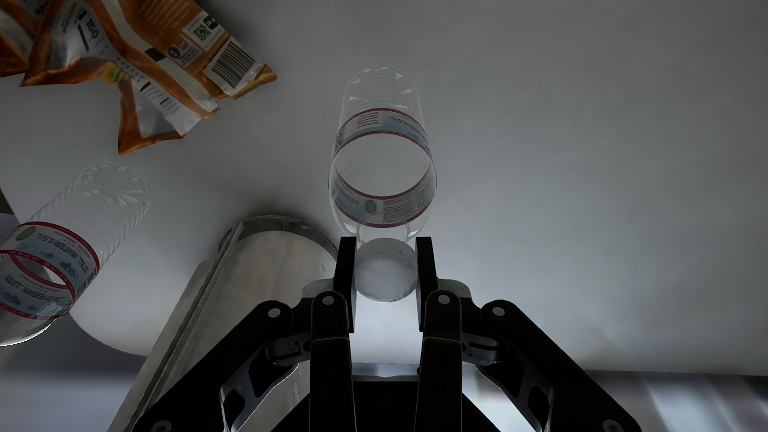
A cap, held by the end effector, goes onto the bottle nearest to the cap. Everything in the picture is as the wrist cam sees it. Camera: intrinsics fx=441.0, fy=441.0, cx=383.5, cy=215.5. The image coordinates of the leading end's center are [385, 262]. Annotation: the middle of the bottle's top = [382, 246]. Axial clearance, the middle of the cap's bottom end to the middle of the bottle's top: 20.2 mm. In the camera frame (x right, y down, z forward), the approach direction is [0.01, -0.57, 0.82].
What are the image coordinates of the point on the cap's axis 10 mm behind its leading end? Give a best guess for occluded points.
[385, 278]
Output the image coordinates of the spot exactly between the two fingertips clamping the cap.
[385, 252]
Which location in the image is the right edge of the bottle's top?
[406, 246]
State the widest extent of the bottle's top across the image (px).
47
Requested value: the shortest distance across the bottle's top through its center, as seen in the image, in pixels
36
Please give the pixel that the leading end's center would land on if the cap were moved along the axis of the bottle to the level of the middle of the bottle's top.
[386, 234]
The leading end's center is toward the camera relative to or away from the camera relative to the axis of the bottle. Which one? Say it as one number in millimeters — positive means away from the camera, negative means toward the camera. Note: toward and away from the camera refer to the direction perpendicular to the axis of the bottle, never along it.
-7
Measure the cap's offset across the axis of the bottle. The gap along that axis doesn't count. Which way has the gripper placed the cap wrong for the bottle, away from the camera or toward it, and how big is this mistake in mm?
Toward the camera, 7 mm.
